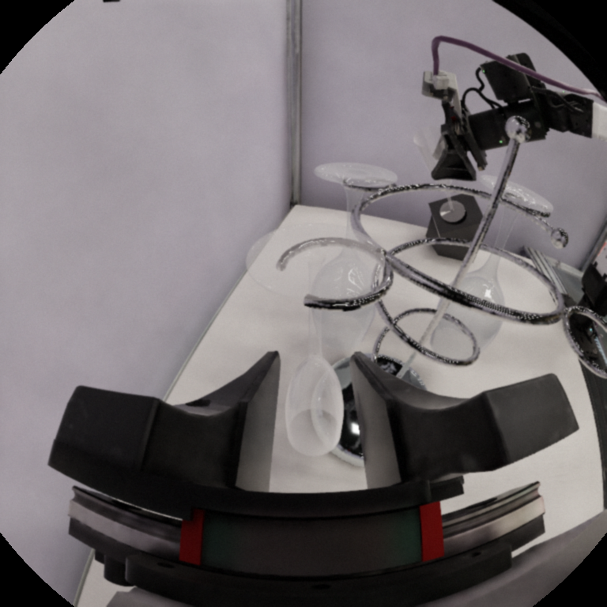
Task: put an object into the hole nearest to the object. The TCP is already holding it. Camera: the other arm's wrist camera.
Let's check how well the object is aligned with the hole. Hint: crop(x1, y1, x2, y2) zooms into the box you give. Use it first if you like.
crop(400, 140, 510, 250)
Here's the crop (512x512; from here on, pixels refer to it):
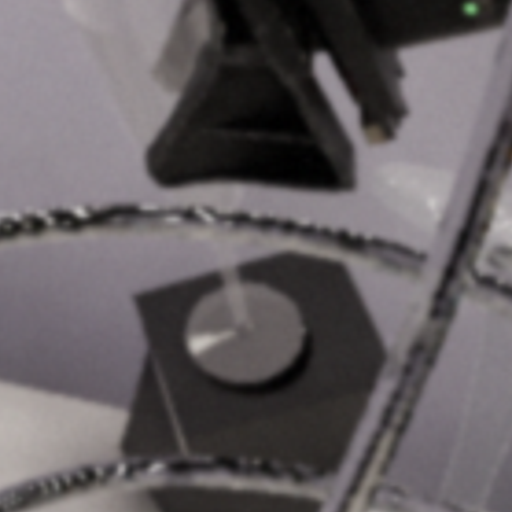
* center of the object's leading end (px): (244, 332)
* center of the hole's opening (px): (252, 344)
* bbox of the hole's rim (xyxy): [193, 297, 312, 395]
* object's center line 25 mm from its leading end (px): (236, 299)
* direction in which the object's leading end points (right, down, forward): [0.59, 0.30, 0.75]
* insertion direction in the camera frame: [0.55, 0.33, 0.77]
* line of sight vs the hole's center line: 38°
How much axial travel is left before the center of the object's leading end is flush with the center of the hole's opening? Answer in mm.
Unclear at this size: roughly 0 to 30 mm. A closer look would help.
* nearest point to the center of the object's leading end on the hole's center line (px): (251, 339)
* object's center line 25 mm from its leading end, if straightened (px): (238, 298)
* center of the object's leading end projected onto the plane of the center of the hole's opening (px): (245, 338)
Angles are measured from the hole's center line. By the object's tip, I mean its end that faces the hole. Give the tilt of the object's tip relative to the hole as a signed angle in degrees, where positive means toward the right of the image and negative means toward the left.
+2°
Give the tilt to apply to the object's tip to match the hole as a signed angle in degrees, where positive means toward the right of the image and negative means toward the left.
-2°
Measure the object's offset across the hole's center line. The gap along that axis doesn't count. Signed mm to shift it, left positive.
-2.7 mm
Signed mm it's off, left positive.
2.7 mm
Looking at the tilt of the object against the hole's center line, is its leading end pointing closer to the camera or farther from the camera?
farther
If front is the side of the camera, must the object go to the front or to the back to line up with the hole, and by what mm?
To the front, 4.5 mm.
